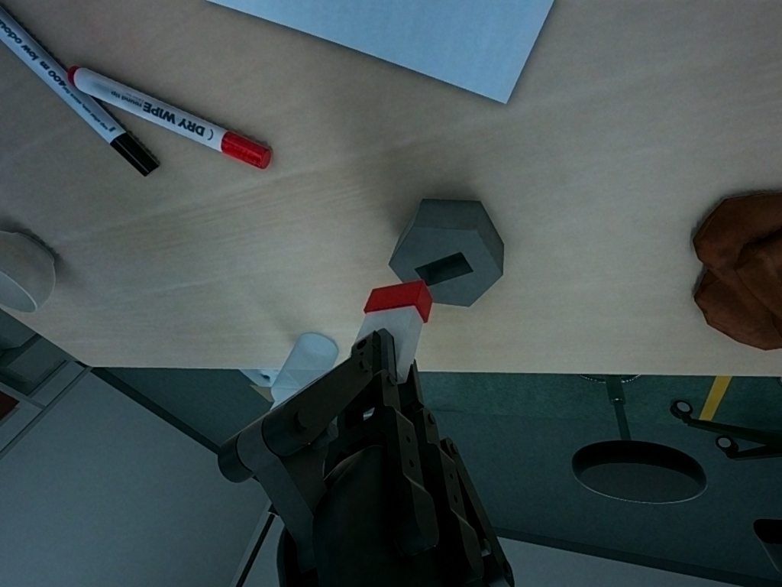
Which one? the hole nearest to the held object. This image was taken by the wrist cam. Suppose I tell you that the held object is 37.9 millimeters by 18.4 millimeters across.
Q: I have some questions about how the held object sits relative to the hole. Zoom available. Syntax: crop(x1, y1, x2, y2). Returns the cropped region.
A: crop(330, 210, 510, 390)
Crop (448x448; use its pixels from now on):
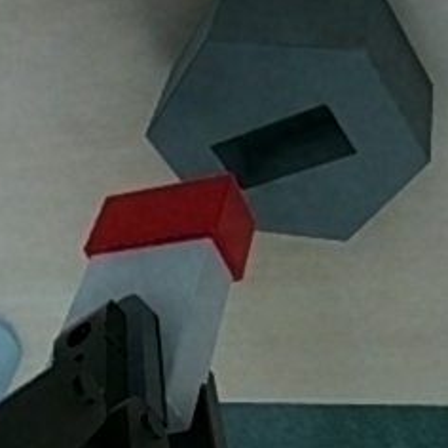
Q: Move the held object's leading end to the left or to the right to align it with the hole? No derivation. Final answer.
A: right
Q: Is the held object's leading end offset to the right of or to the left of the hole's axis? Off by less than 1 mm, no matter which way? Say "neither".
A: left
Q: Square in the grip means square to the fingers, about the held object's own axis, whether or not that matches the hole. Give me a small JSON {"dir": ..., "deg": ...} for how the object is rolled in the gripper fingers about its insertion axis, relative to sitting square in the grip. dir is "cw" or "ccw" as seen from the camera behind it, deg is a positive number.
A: {"dir": "cw", "deg": 13}
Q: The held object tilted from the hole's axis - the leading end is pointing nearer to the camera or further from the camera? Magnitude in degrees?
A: 1° further
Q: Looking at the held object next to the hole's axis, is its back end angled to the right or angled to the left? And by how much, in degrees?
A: 0°
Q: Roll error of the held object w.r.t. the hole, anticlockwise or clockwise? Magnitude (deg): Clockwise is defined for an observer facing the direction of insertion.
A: 9° clockwise
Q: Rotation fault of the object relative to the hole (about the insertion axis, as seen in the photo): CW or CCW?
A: CW
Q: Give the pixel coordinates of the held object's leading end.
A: (180, 208)
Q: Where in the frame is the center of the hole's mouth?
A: (281, 149)
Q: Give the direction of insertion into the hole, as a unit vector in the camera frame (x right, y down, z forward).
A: [0.25, -0.69, 0.68]
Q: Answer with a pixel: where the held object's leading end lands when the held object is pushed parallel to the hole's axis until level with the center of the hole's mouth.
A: (206, 127)
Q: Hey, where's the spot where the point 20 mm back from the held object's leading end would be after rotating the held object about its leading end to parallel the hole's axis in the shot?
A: (162, 263)
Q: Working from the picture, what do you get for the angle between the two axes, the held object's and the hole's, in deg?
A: 1
